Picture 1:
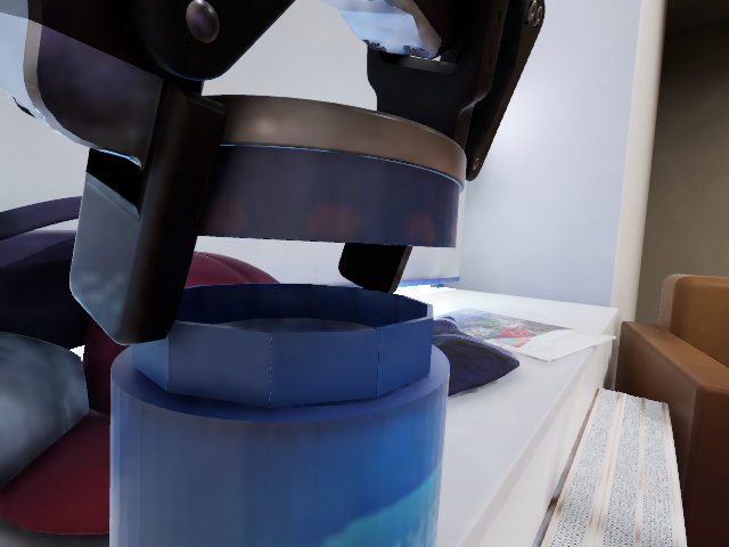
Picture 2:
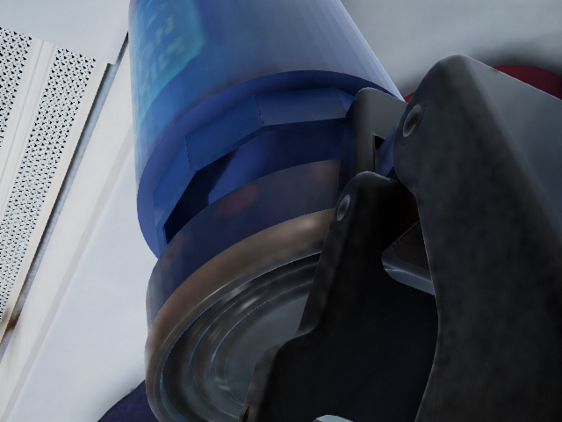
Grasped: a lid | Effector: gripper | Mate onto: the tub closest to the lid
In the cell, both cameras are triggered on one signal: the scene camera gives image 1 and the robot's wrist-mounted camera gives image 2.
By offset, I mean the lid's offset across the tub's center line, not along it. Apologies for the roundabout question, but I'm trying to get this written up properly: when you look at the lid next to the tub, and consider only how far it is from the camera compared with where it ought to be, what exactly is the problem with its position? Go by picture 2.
It's too far from the camera
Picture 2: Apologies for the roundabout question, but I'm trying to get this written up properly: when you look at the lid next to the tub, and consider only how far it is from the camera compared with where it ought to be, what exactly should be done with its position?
Move it closer to the camera
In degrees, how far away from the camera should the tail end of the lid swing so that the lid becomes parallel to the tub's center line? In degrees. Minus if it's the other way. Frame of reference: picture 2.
0
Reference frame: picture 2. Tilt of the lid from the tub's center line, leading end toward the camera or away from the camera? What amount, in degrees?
0 deg
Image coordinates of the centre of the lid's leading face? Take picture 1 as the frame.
[302, 240]
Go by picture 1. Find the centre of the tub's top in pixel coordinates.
[298, 298]
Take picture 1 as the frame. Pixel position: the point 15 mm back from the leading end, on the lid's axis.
[304, 178]
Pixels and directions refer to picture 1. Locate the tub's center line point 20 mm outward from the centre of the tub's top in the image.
[301, 214]
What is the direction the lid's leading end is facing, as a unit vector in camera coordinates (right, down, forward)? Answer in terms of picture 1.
[-0.05, 1.00, 0.08]
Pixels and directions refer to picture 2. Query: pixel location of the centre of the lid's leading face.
[314, 290]
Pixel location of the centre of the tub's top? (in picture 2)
[298, 237]
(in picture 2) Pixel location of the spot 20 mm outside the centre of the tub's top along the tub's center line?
[320, 304]
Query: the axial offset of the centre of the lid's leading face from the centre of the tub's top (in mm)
13.7 mm
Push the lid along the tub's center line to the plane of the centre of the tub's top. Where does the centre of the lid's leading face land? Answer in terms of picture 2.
[300, 245]
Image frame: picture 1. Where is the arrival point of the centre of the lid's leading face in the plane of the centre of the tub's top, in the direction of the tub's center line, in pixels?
[300, 296]
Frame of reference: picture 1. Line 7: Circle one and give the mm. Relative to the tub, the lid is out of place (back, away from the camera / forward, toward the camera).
Back, away from the camera, 3.1 mm
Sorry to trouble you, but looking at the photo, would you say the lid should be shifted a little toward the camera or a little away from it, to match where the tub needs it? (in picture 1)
toward
